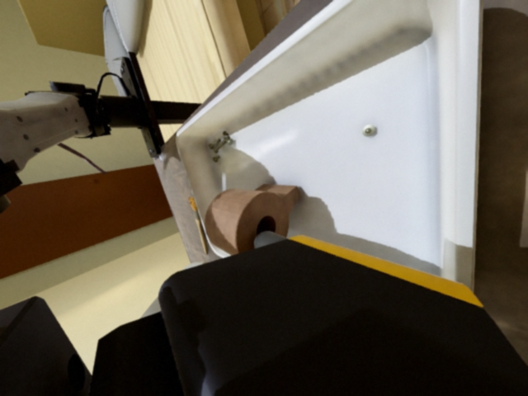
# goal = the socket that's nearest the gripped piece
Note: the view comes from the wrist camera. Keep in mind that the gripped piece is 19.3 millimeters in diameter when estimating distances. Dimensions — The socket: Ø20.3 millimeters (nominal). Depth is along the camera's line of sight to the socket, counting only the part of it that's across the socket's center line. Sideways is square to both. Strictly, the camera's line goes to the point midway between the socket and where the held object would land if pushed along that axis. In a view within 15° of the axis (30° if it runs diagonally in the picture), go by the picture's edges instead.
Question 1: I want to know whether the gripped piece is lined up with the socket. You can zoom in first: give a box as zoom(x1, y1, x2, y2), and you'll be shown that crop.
zoom(220, 200, 320, 300)
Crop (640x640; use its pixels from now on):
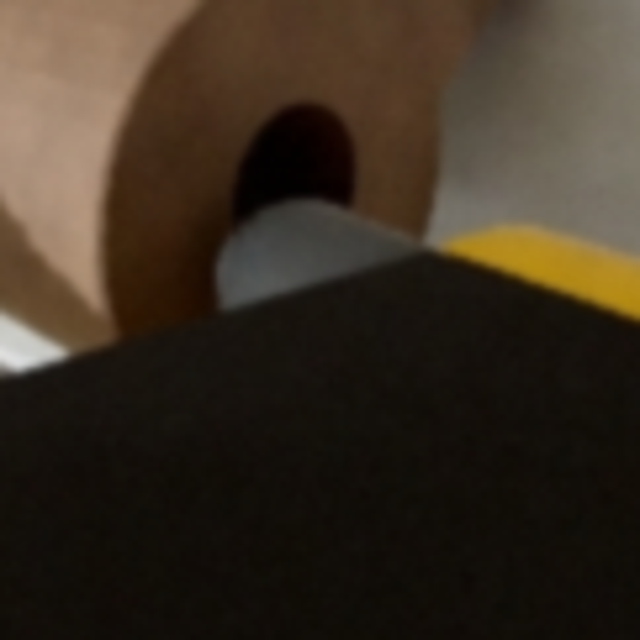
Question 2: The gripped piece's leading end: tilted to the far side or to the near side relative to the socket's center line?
Far side
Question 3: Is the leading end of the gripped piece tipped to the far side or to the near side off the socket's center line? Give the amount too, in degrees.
12° to the far side
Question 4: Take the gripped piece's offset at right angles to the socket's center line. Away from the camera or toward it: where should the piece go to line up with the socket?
Away from it
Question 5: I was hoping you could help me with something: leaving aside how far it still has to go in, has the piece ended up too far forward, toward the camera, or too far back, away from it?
forward
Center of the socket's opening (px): (297, 189)
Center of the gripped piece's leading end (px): (262, 259)
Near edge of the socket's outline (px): (239, 165)
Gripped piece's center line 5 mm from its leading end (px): (286, 275)
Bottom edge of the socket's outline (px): (268, 275)
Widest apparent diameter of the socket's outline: 178 px
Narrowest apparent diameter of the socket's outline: 118 px
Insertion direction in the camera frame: [-0.71, -0.10, 0.70]
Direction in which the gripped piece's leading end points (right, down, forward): [-0.52, -0.12, 0.84]
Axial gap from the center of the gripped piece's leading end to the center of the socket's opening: 1.3 mm
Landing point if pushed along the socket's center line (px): (255, 256)
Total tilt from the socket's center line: 13°
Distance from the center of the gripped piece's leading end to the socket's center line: 9.2 mm
